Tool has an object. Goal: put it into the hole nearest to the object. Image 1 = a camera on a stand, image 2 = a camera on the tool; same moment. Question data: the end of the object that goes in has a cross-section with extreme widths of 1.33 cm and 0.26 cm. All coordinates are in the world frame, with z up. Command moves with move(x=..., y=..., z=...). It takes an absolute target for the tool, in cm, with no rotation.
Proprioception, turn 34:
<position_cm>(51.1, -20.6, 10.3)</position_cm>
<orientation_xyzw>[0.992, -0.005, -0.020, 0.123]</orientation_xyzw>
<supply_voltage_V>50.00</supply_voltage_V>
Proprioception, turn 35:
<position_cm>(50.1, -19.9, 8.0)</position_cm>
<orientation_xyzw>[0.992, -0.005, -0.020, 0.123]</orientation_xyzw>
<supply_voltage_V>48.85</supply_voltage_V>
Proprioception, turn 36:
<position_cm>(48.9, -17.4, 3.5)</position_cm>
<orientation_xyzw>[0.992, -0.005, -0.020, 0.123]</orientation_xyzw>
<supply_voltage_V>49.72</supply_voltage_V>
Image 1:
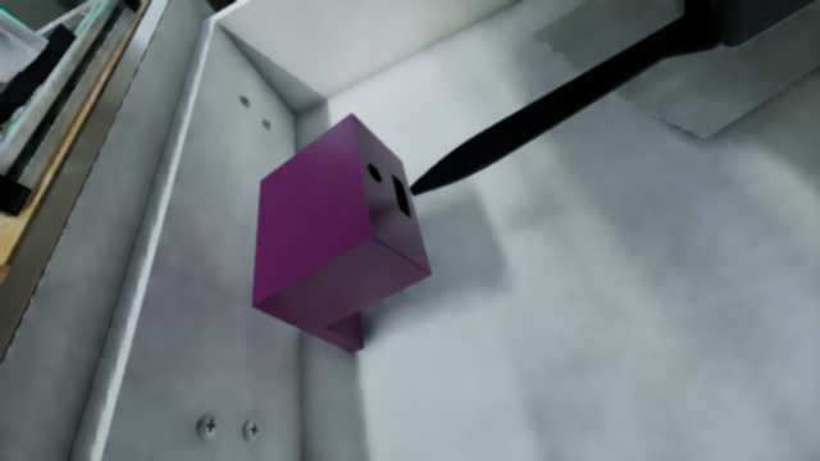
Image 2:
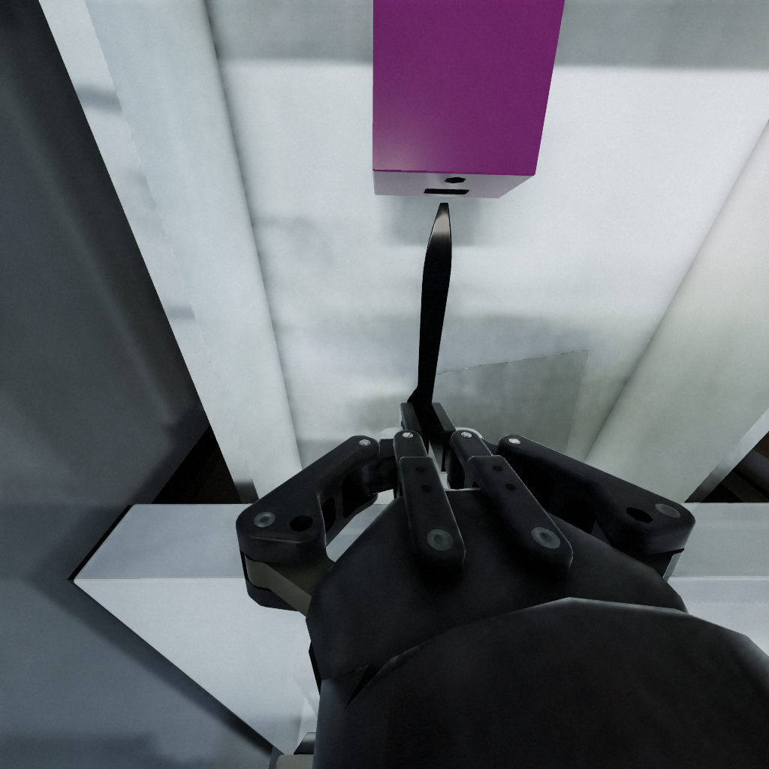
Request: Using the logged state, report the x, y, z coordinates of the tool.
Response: (48.9, -17.4, 3.5)
